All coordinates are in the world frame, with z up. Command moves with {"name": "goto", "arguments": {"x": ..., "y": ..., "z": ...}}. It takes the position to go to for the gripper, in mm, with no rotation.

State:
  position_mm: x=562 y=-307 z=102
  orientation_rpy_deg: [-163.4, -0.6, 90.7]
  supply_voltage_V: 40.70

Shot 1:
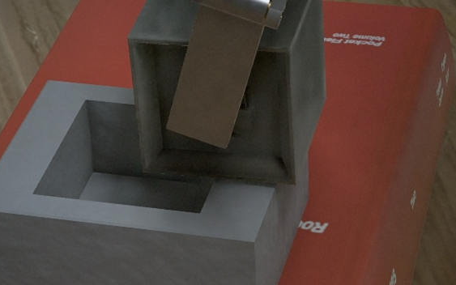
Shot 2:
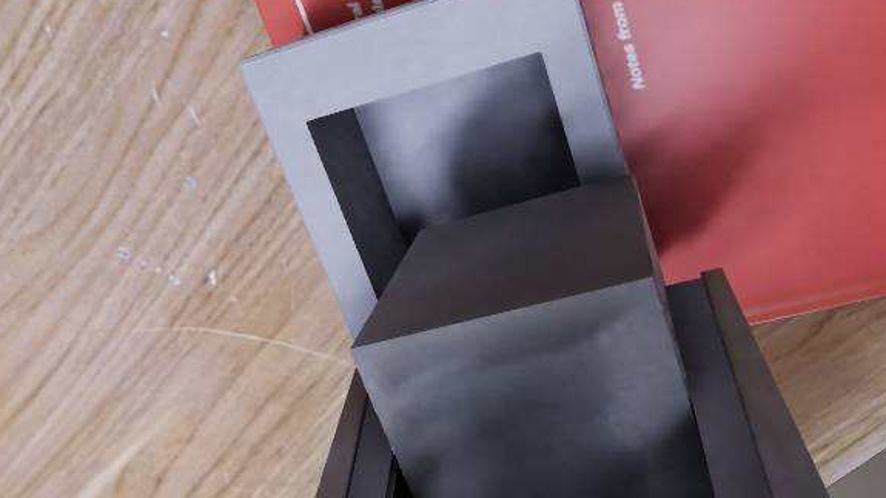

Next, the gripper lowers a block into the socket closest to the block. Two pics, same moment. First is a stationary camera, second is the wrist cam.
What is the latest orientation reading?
[-163.4, -0.6, 90.7]
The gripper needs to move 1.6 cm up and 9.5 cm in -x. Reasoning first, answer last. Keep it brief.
Now at x=562 y=-307 z=102
Move by x=-95 y=0 z=16
x: 562 - 95 = 467
y: -307 + 0 = -307
z: 102 + 16 = 118
Final answer: {"name": "goto", "arguments": {"x": 467, "y": -307, "z": 118}}
